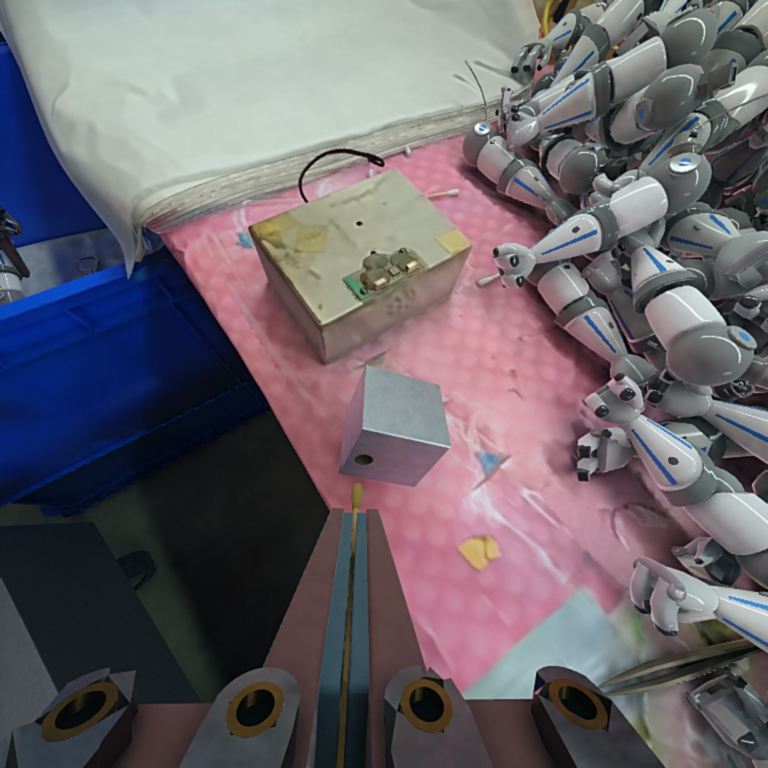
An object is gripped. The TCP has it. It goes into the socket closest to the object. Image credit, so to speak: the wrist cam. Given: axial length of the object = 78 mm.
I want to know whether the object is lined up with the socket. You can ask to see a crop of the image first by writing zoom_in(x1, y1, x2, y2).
zoom_in(270, 420, 430, 580)
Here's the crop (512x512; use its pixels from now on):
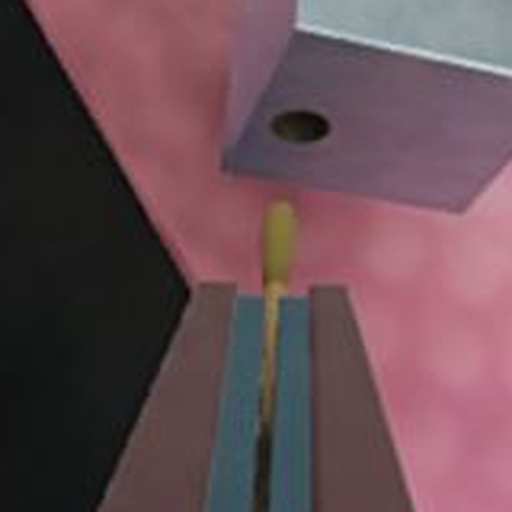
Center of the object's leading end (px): [280, 205]
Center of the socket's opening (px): [300, 126]
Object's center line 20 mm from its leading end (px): [271, 337]
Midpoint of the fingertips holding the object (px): [267, 397]
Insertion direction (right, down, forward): [0.00, -0.70, 0.71]
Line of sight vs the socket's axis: 58.1°
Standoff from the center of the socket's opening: 0.0157 m
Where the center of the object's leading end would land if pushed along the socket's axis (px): [286, 104]
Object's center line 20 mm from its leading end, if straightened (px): [271, 361]
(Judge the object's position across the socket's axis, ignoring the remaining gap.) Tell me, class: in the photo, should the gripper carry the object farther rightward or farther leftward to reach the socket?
It should carry it farther rightward.
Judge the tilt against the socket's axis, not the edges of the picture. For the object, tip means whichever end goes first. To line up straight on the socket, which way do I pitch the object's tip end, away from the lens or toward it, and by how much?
Toward the lens, 15.5°
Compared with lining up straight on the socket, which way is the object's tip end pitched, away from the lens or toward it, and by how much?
Away from the lens, 15.5°
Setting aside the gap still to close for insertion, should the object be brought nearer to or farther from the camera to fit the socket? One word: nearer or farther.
farther
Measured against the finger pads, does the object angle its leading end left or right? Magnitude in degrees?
0.4° right
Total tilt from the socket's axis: 15.5°
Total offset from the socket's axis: 0.0061 m
